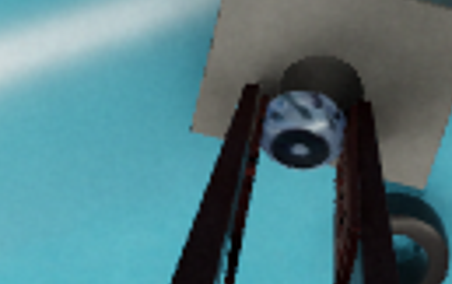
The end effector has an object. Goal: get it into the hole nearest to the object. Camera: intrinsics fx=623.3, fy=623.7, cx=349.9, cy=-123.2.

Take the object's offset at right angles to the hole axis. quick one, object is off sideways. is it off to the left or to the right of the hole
to the left

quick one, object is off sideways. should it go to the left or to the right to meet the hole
to the right

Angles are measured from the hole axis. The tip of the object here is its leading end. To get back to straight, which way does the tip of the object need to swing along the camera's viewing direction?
Away from the camera

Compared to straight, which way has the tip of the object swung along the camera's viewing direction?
Toward the camera

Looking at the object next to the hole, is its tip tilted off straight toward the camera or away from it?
Its tip is tilted off toward the camera.

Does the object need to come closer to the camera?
Yes.
